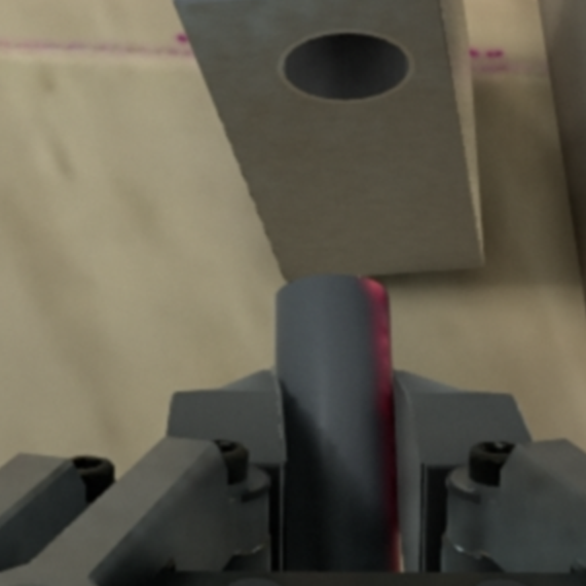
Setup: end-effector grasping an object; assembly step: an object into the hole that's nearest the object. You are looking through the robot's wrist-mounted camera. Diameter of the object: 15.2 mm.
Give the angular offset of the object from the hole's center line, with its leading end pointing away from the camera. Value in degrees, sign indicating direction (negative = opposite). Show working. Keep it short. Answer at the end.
Leading end at (331, 299)
30 mm back along its center line: (336, 522)
If it were straight, that would be at (334, 523)
The difference has a component of 1.2 px closer to the camera
At about 2.51 px/mm, that's 1.2 / 2.51 = 0.5 mm
Its back end leans asin(0.5 / 30) = 1° that way, so its leading end points farther from the camera
=> 1
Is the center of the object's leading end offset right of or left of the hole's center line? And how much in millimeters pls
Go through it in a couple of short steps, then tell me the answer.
Leading end at (331, 299), hole at (345, 67)
Gap along the axis ≈ 36.4 mm
Pushed straight in, it lands at (328, 67)
Its miss has a component of 17.5 px left
Scale that way ≈ 6.94 px/mm
Offset = 17.5 / 6.94 = 2.5 mm
=> 2.5 mm left
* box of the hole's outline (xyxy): [283, 32, 409, 100]
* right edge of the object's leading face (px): (389, 298)
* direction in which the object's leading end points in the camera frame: [0.00, -0.83, 0.55]
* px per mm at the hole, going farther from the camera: 3.7
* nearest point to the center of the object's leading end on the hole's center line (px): (350, 299)
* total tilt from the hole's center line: 1 deg
